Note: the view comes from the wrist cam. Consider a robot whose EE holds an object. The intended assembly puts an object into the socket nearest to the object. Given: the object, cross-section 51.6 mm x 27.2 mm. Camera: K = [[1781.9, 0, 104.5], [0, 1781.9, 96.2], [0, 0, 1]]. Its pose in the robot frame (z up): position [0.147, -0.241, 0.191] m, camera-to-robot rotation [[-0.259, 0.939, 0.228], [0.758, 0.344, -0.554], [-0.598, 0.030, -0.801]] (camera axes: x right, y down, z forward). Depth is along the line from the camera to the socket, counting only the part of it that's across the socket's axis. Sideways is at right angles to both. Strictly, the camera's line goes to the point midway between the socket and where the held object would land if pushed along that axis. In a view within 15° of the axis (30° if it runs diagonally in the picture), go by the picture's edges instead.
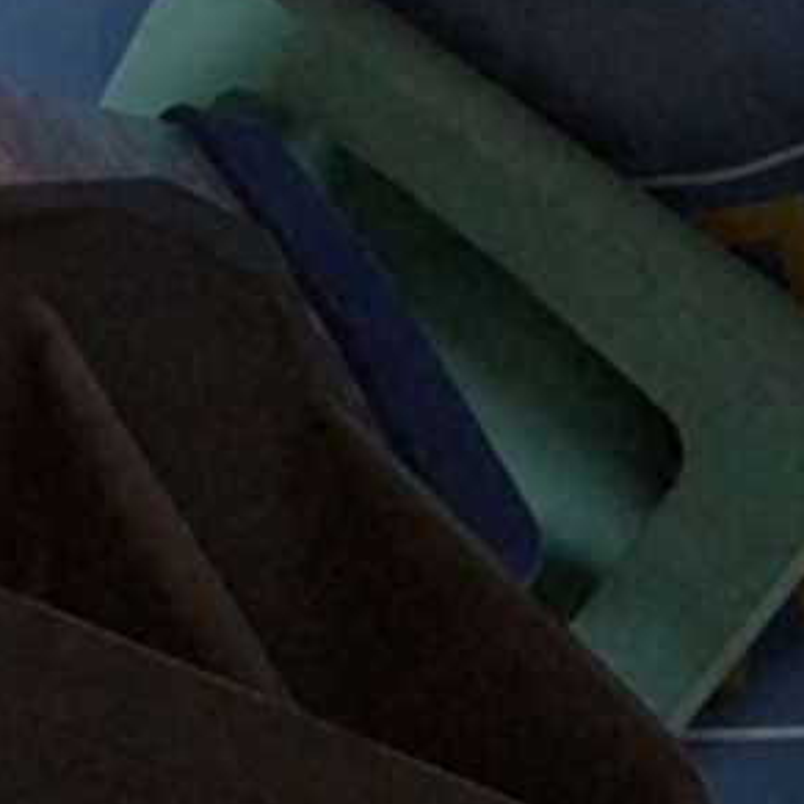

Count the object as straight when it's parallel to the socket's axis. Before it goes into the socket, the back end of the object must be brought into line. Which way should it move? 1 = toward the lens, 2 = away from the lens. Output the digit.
1

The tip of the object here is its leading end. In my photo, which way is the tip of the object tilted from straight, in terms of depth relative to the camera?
Toward the camera

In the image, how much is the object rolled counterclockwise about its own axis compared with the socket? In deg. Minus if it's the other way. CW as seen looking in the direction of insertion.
-7.9

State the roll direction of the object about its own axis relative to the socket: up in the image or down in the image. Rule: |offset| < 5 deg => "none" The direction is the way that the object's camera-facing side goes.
down

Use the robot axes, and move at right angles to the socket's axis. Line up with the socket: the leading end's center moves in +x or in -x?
-x

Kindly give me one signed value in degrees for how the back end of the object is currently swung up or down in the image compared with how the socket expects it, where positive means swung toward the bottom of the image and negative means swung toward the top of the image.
-16.2°

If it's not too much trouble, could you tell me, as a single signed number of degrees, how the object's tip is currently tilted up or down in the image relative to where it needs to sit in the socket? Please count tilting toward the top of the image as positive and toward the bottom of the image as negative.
-16.2°

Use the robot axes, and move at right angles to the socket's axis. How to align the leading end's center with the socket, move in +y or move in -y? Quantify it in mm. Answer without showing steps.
1.2 mm -y

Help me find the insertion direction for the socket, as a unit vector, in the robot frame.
[0.00, 0.00, -1.00]

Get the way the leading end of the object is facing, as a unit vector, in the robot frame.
[0.12, 0.29, -0.95]
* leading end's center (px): (320, 403)
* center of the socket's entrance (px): (370, 361)
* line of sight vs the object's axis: 43.0 deg
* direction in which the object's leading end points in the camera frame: [0.76, 0.18, 0.62]
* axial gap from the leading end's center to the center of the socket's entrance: 10.2 mm
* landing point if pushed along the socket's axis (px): (375, 384)
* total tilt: 18.3 deg
